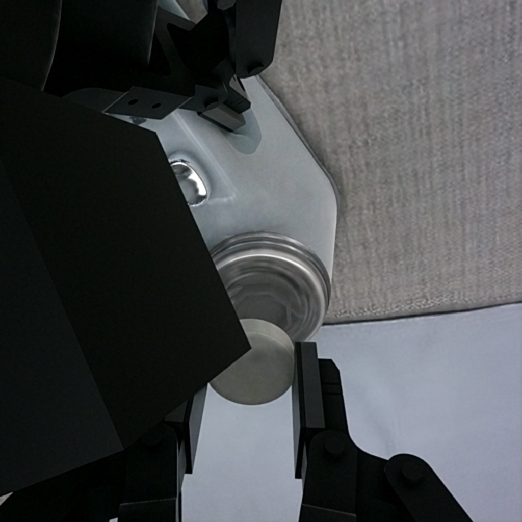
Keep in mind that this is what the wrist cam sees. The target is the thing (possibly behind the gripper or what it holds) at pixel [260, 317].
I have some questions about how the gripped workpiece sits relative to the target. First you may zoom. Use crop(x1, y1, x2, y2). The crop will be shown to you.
crop(160, 280, 310, 430)
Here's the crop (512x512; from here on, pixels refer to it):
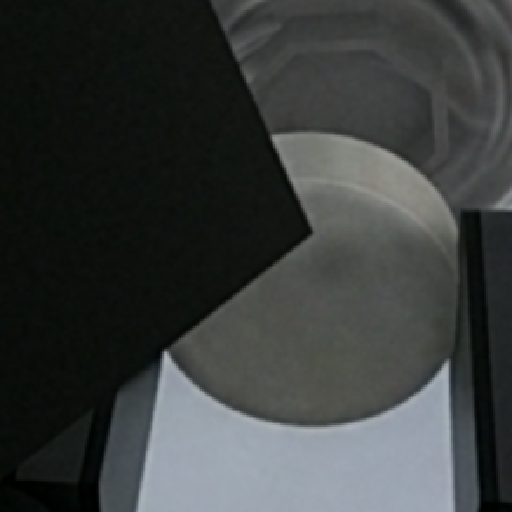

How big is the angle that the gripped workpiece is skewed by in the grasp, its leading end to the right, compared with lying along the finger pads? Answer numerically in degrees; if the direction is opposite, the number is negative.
0

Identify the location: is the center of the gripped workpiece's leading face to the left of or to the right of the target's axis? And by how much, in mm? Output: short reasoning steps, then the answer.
Leading end at (310, 258), target at (342, 127)
Gap along the axis ≈ 22.5 mm
Pushed straight on, it lands at (320, 127)
Its miss has a component of 22.1 px to the left
Scale that way ≈ 8.97 px/mm
Offset = 22.1 / 8.97 = 2.5 mm
Answer: 2.5 mm left

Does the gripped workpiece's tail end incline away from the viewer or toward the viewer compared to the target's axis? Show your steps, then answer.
Leading end at (310, 258)
10 mm back along its center line: (305, 322)
If it were straight, that would be at (306, 326)
The difference has a component of 3.8 px toward the viewer
At about 7.93 px/mm, that's 3.8 / 7.93 = 0.5 mm
Its tail end leans asin(0.5 / 10) = 3° that way, so its leading end points away from the viewer
Answer: Toward
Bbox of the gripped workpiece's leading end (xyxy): [161, 133, 460, 374]
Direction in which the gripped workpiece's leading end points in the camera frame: [0.03, -0.45, 0.89]
